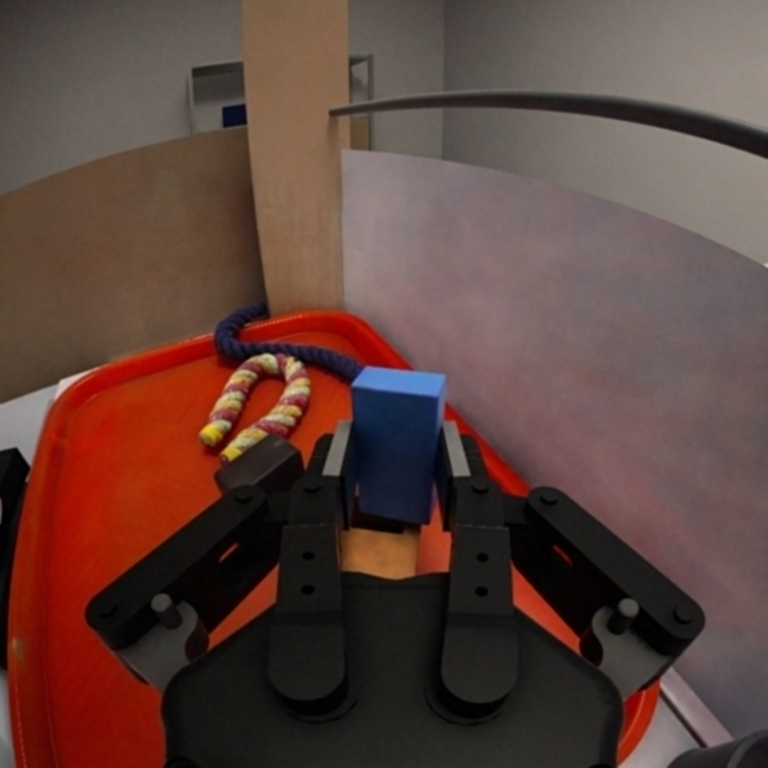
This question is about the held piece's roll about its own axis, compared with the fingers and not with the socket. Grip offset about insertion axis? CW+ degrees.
+15°
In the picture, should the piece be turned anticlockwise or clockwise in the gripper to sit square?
anticlockwise
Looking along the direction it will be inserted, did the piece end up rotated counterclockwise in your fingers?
No
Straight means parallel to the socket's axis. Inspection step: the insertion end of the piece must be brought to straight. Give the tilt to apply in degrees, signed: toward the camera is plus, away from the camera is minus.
-8°
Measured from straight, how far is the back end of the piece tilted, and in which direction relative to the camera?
8°, away from the camera
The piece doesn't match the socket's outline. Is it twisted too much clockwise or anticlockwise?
clockwise
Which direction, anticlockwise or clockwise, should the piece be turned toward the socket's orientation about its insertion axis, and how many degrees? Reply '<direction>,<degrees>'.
anticlockwise,8
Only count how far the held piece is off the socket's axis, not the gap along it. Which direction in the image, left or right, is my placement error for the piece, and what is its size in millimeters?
Right, 13 mm
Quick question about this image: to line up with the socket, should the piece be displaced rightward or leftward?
It should be displaced leftward.
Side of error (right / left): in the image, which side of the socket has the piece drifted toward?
Right
